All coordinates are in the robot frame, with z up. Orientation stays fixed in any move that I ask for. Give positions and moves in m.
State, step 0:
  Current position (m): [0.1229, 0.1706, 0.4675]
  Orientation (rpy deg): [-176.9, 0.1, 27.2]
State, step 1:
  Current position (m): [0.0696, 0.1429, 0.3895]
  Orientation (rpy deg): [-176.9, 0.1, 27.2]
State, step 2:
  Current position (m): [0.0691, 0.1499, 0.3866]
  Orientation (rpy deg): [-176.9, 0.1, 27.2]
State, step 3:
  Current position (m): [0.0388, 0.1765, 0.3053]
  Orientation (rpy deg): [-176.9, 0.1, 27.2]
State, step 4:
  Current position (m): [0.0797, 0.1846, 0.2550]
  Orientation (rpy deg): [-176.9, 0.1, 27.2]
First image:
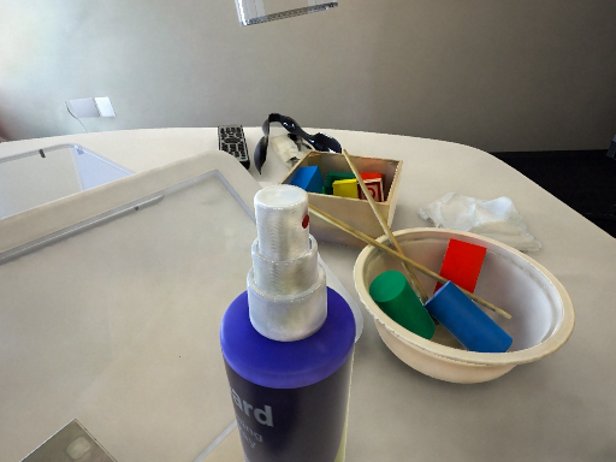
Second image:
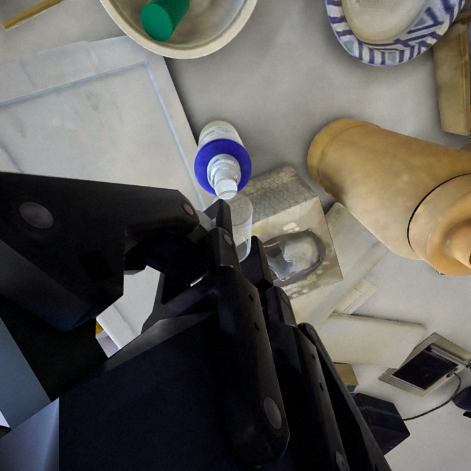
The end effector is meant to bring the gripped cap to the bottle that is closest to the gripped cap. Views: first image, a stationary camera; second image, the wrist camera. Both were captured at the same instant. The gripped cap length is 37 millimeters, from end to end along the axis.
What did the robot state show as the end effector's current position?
[0.0797, 0.1846, 0.2550]
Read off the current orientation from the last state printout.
[-176.9, 0.1, 27.2]
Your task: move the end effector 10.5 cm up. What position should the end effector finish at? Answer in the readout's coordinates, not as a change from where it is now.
[0.0797, 0.1846, 0.3600]
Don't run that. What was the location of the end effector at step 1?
[0.0696, 0.1429, 0.3895]
